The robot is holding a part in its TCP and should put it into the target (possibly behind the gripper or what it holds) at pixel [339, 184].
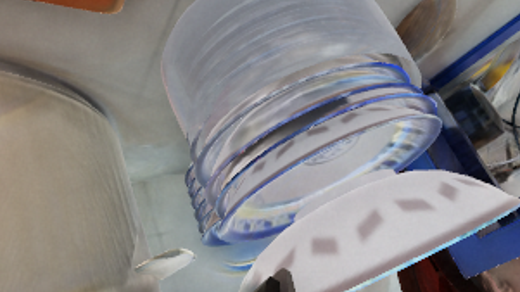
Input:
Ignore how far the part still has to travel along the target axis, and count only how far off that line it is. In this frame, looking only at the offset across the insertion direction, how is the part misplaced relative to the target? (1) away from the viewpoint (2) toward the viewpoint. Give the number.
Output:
2
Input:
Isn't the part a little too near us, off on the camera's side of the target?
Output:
Yes
